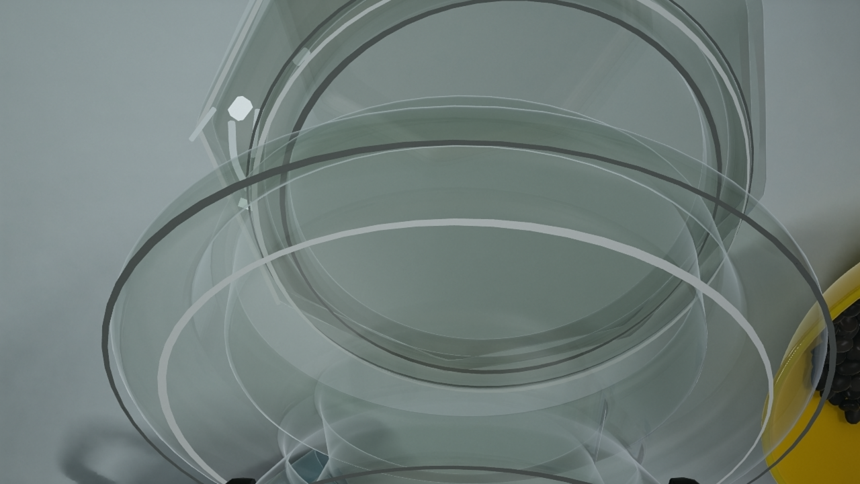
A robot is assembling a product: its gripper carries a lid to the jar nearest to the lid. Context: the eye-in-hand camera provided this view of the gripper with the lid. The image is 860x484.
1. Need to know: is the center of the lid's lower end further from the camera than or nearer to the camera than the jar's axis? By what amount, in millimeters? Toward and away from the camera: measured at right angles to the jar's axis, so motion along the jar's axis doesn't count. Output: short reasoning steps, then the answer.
Leading end at (463, 290), jar at (503, 213)
Gap along the axis ≈ 31.3 mm
Pushed straight in, it lands at (453, 186)
Its miss has a component of 33.9 px nearer to the camera
Scale that way ≈ 4.54 px/mm
Offset = 33.9 / 4.54 = 7.5 mm
Final answer: 7.5 mm nearer
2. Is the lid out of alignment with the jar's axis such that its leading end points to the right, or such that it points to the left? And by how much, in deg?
5° right
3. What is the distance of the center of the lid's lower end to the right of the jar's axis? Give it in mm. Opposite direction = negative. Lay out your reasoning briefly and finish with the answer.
Leading end at (463, 290), jar at (503, 213)
Gap along the axis ≈ 31.3 mm
Pushed straight in, it lands at (453, 186)
Its miss has a component of 45.0 px to the left
Scale that way ≈ 5.36 px/mm
Offset = 45.0 / 5.36 = 8.4 mm
Final answer: -8.4
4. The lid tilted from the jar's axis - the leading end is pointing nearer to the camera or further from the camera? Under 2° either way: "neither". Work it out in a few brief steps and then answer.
If it were straight, the lid would be seen about 38° from end-on
It's seen about 50° from end-on
Its rear end leans 50 - 38 = 12° further from the camera, so its leading end points nearer to the camera
Final answer: nearer
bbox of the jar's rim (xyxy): [287, 1, 719, 370]
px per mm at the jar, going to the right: 5.3
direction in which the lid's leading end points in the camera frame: [0.04, -0.73, 0.68]
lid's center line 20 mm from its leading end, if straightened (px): (472, 380)
